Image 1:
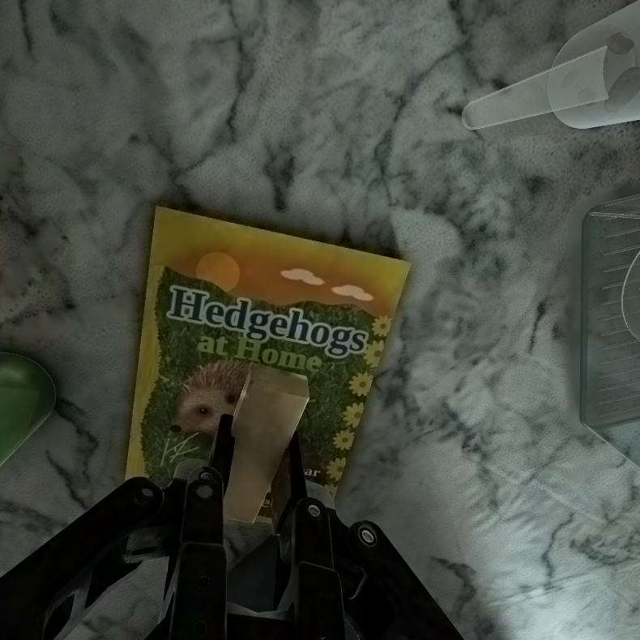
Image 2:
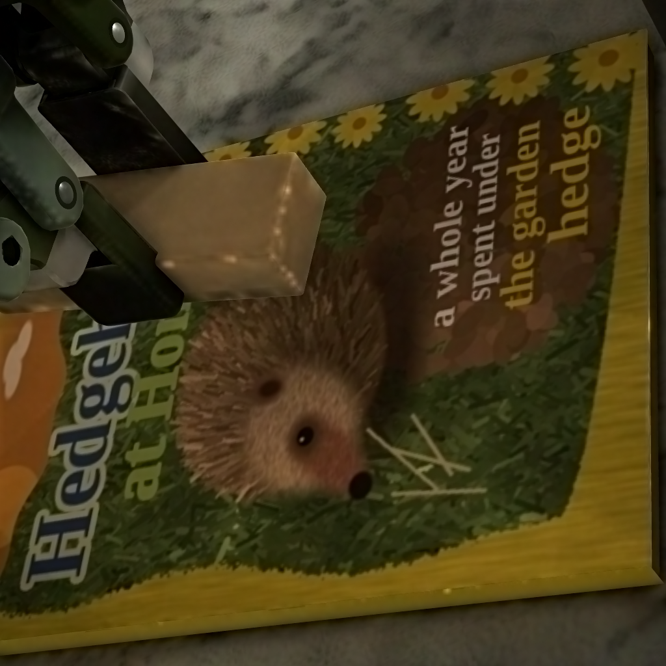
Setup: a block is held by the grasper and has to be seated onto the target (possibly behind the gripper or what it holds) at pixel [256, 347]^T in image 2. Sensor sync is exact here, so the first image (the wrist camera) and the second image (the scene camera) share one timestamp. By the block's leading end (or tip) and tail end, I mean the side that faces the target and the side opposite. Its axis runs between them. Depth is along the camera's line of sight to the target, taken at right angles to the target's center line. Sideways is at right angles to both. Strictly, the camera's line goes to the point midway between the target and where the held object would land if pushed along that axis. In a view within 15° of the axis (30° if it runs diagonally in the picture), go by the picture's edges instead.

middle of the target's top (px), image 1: (253, 394)
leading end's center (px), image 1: (254, 433)
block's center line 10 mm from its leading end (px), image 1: (252, 450)
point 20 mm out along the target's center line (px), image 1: (251, 417)
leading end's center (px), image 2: (160, 258)
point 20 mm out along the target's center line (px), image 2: (210, 301)
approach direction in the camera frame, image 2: [0.47, 0.51, 0.72]
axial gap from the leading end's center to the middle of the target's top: 35.6 mm
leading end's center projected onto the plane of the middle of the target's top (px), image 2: (246, 343)
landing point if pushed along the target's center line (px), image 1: (257, 390)
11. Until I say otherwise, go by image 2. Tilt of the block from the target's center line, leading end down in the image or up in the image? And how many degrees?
3° down
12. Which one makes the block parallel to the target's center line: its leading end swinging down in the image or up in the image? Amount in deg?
3° up
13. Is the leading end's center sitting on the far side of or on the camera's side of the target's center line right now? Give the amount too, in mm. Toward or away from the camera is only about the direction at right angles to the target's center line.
3.2 mm to the far side
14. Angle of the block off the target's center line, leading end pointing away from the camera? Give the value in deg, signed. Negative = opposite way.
2
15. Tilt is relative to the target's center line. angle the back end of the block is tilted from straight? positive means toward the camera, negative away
+2°
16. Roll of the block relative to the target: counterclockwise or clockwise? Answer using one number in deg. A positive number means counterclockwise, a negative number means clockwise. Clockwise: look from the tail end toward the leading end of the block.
-7
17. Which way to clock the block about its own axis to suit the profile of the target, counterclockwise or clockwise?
counterclockwise
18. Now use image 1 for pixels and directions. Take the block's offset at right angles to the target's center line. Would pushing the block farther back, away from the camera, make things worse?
No
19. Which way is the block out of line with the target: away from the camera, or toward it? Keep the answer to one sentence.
It is out of line toward the camera.
